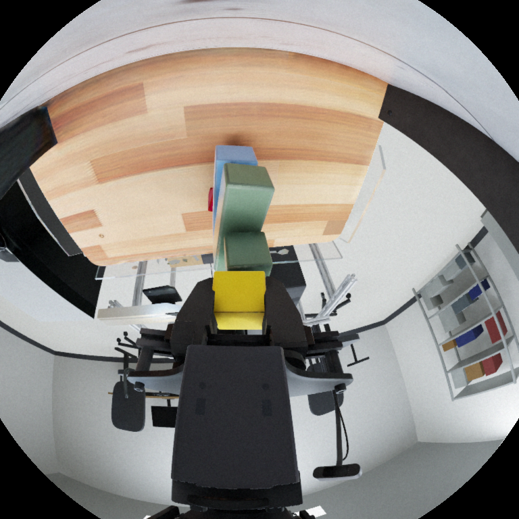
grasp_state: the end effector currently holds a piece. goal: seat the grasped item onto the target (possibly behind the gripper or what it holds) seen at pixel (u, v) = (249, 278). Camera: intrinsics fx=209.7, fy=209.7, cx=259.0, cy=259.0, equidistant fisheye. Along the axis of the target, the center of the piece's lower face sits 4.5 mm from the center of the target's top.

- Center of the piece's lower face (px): (240, 283)
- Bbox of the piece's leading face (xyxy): [213, 270, 265, 294]
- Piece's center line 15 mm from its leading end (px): (239, 304)
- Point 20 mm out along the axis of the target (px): (253, 306)
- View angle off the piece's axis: 59.1°
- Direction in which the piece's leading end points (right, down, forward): [-0.03, -0.79, 0.61]
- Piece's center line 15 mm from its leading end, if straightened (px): (243, 304)
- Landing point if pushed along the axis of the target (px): (239, 277)
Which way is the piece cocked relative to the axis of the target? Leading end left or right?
Right
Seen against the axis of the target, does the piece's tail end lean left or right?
Left
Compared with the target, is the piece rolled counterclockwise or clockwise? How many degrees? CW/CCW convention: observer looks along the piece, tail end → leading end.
Counterclockwise, 4.9°
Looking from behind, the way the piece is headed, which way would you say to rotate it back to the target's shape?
Clockwise.
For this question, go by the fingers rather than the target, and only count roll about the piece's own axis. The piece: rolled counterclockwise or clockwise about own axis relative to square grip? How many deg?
Counterclockwise, 1.9°
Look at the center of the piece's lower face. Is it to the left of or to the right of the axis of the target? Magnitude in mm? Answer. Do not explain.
Left, 6 mm
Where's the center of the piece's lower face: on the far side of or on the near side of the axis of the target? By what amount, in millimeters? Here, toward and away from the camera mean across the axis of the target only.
Near side, 4 mm
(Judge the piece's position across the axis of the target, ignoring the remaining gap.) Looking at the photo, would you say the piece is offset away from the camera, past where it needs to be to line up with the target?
No
